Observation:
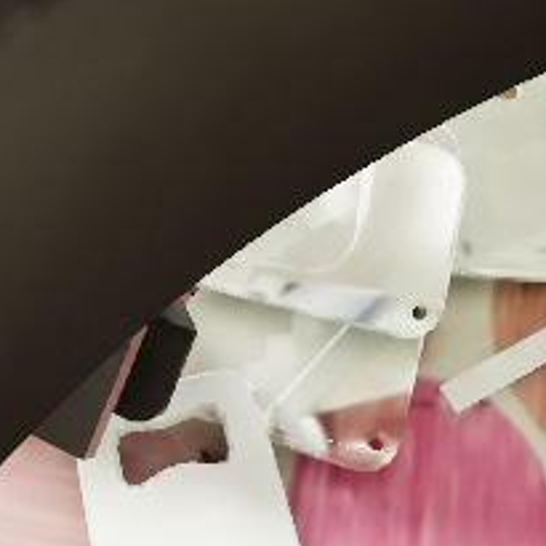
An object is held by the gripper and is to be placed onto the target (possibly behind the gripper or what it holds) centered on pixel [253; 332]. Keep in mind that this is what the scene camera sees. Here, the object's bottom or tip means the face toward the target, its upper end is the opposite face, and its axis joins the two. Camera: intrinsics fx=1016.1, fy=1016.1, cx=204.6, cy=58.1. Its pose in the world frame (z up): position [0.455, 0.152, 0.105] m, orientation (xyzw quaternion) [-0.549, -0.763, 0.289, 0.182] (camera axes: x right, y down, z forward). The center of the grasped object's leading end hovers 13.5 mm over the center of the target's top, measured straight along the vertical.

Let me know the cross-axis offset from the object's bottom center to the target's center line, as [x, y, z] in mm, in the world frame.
[29.6, -2.3, 0.0]
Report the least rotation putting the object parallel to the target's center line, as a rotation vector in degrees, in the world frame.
[-3, -27, 0]
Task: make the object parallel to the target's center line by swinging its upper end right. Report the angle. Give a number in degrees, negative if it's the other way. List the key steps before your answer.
Bottom at (294, 213)
10 mm back along its center line: (288, 209)
If it were straight, that would be at (295, 192)
The difference has a component of 6.7 px left
At about 3.91 px/mm, that's 6.7 / 3.91 = 1.7 mm
Its upper end leans asin(1.7 / 10) = 10° that way, so its bottom points right
=> 10
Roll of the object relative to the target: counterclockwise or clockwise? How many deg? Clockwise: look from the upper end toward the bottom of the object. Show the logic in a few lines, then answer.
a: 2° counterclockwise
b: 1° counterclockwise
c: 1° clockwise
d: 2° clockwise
Across its bottom, its midline runs from (274, 305) to (314, 123)
Matched to the target, that would run from (271, 304) to (317, 124)
So it's rolled about 2° counterclockwise
=> a
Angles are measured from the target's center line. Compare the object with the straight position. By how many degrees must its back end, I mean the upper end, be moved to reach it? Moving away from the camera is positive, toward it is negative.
+26°
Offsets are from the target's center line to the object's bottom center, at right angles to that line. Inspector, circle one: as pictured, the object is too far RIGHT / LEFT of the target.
Right
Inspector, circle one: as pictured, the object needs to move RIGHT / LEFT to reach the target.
Left
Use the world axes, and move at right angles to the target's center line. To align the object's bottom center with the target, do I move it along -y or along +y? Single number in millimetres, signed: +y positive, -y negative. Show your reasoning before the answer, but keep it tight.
Move right ≈ -10.1 mm, along [-0.27, 0.96, 0.00]
Move farther from the camera ≈ -27.9 mm, along [-0.96, -0.27, 0.00]
y: -10.1 × 0.96 + -27.9 × -0.27 = -2.2 mm
=> -2.2
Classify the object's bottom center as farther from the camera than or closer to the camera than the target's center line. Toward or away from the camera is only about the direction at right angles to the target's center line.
Farther
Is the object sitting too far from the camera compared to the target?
Yes
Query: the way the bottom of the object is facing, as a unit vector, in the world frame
[-0.46, 0.05, -0.89]
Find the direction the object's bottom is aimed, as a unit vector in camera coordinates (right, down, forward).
[0.23, 0.24, 0.94]
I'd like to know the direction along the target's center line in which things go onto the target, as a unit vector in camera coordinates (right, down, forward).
[0.04, 0.64, 0.77]
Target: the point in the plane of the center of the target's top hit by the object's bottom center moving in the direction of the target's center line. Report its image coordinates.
(293, 238)
